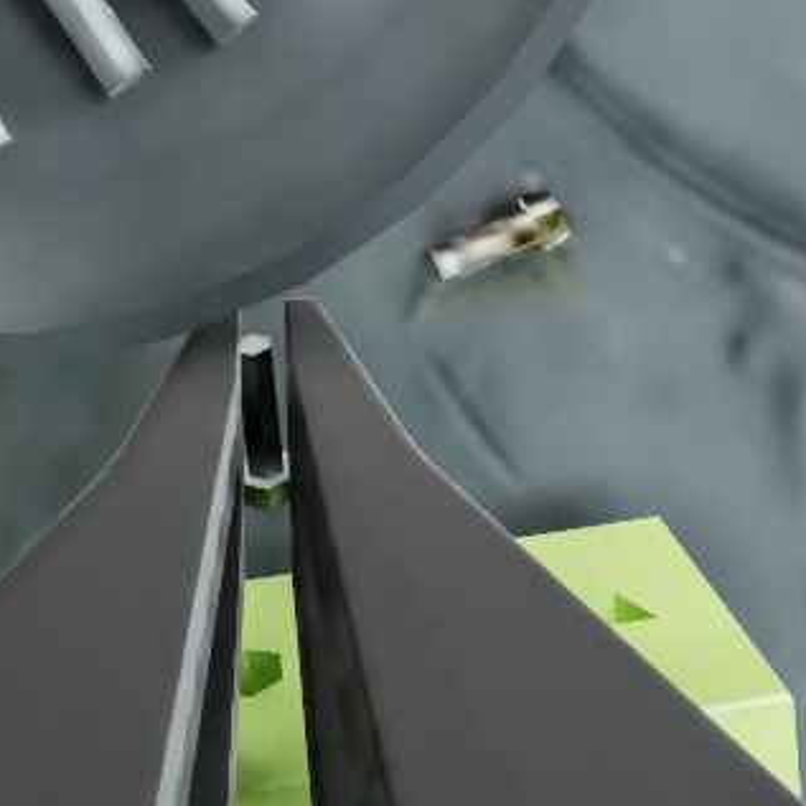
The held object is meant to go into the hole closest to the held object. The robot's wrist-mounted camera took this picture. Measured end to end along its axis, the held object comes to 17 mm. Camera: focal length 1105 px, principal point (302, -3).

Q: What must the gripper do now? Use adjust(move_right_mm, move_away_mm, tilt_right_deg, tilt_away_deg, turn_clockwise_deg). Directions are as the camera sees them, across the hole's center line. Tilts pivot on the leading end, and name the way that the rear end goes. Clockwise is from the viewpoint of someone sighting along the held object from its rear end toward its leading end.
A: adjust(-4.1, 1.3, 0, 8, 0)
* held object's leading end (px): (269, 493)
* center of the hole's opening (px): (249, 672)
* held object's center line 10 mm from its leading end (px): (259, 404)
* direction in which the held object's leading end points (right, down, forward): [0.09, 0.97, 0.23]
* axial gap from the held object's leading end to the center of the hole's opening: 19.3 mm
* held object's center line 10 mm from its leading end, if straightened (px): (258, 397)
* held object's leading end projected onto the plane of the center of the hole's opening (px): (290, 674)
